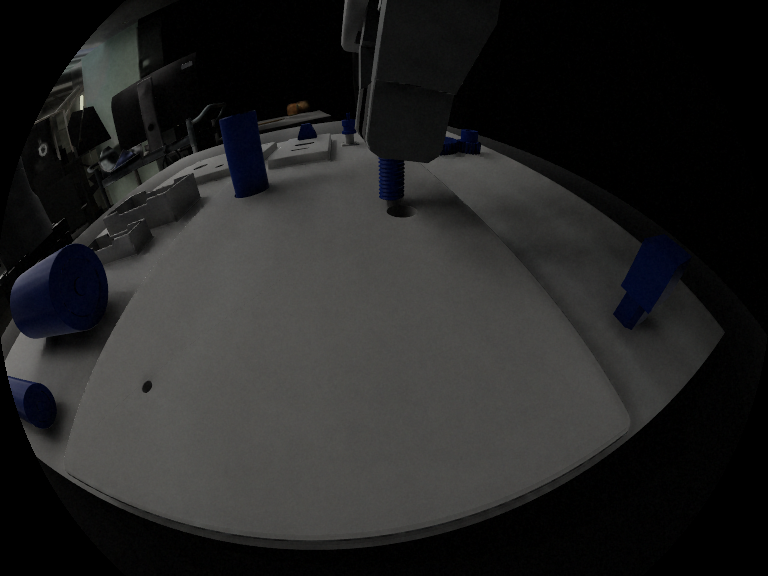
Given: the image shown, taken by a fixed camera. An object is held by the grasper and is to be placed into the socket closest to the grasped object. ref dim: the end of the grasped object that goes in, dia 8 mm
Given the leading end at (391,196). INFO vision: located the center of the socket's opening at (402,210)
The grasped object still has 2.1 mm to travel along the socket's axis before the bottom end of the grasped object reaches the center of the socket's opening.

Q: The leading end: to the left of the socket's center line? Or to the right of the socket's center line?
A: left

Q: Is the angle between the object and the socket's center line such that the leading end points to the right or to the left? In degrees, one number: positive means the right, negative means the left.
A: -1

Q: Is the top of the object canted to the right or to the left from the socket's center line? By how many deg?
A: 1° right

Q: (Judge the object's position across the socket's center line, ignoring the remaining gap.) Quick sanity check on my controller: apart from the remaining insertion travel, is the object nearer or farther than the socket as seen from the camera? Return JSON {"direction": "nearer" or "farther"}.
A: {"direction": "farther"}

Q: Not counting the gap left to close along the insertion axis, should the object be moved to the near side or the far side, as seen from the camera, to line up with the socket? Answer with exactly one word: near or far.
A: near
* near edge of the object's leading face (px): (391,200)
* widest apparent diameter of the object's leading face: 25 px
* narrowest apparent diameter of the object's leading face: 9 px
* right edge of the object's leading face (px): (404,196)
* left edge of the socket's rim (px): (387,210)
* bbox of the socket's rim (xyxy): [387, 205, 416, 217]
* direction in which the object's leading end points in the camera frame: [0.01, 0.77, 0.64]
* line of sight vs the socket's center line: 66°
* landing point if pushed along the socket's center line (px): (391,202)
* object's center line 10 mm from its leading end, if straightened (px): (391,166)
